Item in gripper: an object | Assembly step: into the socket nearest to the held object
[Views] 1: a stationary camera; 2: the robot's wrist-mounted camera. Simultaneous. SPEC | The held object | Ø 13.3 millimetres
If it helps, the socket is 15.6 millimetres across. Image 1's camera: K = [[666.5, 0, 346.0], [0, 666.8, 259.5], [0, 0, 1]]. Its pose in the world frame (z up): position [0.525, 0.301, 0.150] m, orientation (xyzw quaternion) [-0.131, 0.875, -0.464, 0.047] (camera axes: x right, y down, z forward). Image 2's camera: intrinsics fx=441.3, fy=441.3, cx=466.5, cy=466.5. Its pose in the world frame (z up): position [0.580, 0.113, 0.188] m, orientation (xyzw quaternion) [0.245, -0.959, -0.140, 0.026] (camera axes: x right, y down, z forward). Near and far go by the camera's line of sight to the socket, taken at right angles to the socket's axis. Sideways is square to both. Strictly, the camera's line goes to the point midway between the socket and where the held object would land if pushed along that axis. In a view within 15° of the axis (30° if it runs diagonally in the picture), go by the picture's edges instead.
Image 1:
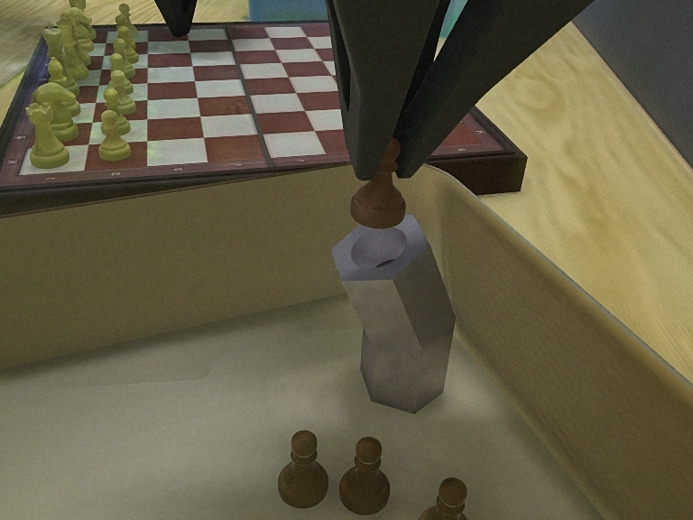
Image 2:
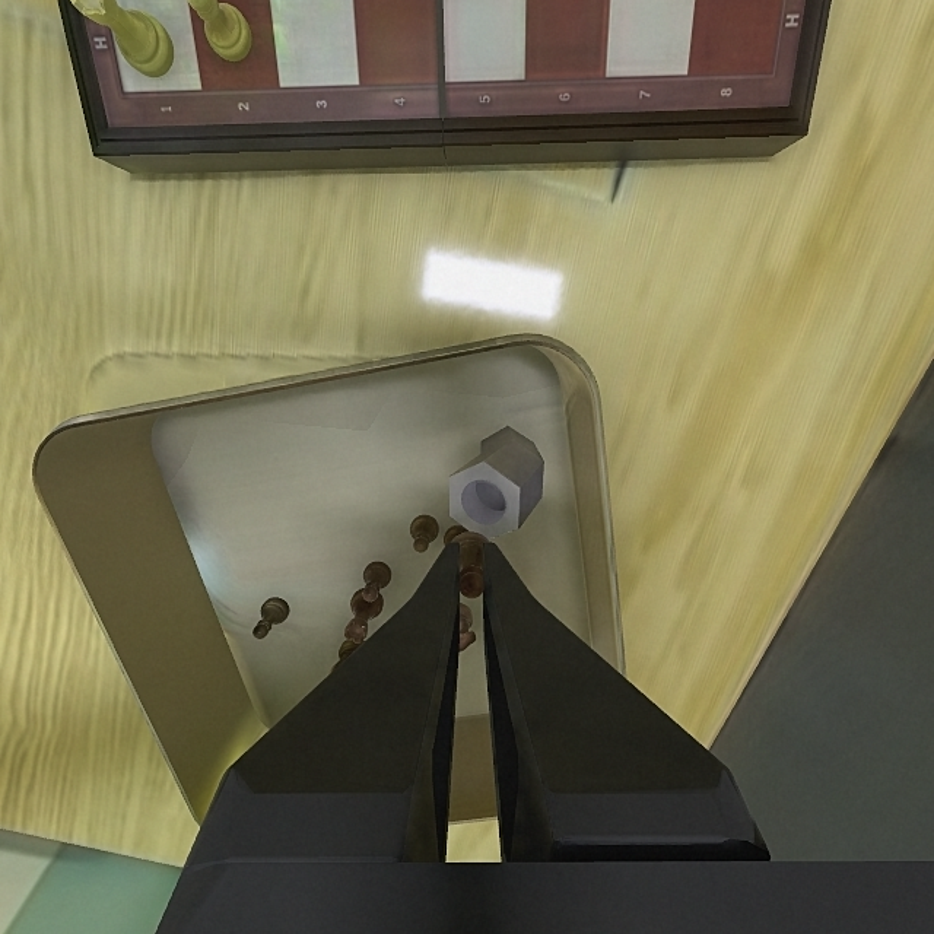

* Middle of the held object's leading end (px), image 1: (377, 214)
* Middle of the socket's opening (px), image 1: (378, 247)
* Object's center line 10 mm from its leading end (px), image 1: (381, 177)
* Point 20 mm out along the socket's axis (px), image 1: (353, 188)
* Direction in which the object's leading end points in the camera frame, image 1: [-0.06, 0.80, 0.60]
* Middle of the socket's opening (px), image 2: (483, 502)
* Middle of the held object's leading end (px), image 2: (470, 550)
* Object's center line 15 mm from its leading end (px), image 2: (470, 579)
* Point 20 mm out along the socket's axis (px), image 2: (456, 528)
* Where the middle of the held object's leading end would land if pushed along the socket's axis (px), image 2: (490, 528)
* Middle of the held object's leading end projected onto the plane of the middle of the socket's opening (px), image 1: (396, 262)
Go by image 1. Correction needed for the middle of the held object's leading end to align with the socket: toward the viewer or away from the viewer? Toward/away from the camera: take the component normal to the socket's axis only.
Away
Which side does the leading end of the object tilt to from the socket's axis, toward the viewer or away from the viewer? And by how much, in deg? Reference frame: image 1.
0°
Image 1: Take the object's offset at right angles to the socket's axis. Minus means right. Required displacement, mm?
3 mm
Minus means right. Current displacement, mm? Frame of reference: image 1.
-3 mm
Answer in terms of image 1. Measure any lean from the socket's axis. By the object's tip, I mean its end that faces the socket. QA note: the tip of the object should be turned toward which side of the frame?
Right
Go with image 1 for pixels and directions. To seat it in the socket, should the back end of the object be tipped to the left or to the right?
left
